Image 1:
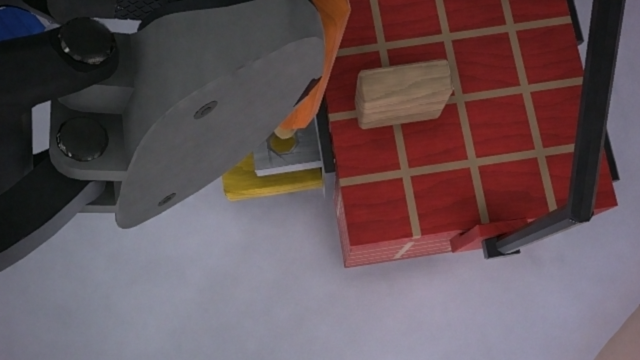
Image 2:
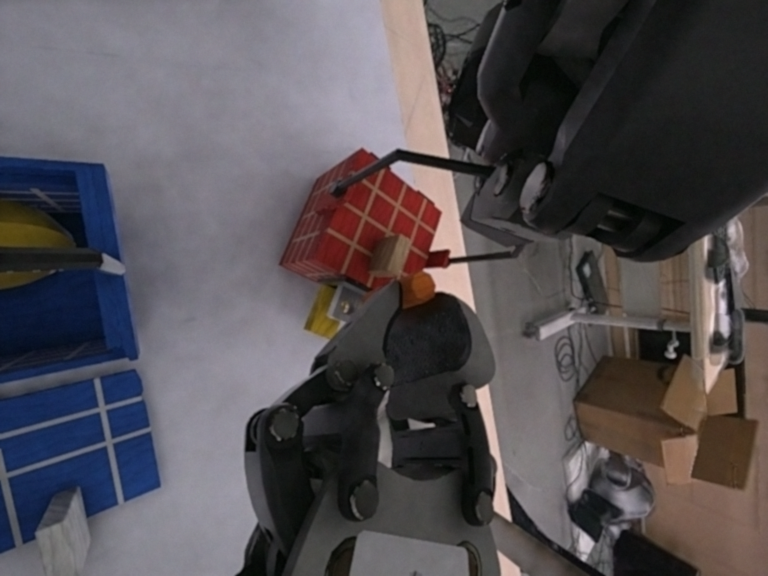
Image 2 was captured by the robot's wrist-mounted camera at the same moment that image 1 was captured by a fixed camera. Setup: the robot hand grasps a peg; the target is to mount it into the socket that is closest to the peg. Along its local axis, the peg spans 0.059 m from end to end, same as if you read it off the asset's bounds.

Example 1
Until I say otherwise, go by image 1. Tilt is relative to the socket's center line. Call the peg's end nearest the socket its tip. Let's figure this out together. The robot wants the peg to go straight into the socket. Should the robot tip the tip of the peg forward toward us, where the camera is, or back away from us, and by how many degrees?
Back away from us, 7 degrees.

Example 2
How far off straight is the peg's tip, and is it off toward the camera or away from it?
7°, toward the camera

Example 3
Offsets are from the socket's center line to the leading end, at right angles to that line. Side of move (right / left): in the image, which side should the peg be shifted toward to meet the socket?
Left

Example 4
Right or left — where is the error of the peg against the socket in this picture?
Right

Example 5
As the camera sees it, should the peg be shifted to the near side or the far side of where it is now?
the far side

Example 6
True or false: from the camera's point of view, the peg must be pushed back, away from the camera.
True

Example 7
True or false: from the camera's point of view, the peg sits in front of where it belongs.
True

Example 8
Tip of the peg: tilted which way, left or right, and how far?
11° to the left

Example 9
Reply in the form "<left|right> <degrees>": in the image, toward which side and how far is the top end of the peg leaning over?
right 11
